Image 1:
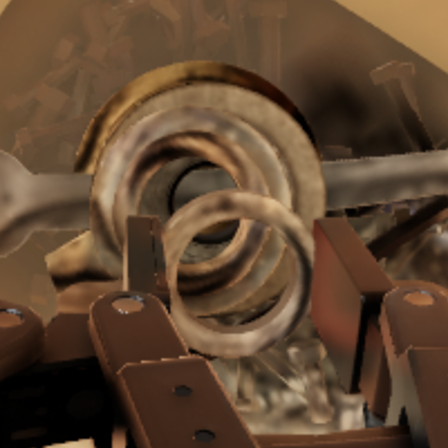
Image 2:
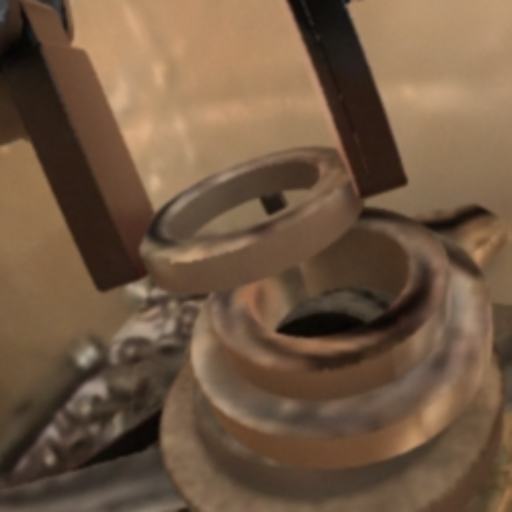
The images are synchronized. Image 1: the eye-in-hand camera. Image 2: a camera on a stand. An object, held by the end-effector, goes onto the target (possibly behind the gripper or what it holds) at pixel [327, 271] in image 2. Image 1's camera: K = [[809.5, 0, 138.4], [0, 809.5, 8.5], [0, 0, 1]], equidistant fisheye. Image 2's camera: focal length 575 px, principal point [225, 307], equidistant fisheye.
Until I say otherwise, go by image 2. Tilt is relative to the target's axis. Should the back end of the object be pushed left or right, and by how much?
Right, 3°

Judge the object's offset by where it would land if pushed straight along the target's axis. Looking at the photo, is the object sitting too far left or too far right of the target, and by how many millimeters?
Too far left, 8 mm

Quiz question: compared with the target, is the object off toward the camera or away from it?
Away from it

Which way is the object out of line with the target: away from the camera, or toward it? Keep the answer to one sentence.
It is out of line away from the camera.

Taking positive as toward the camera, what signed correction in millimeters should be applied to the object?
+13 mm

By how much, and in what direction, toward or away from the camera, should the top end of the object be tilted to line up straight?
8° toward the camera

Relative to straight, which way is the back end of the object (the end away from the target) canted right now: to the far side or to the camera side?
Far side
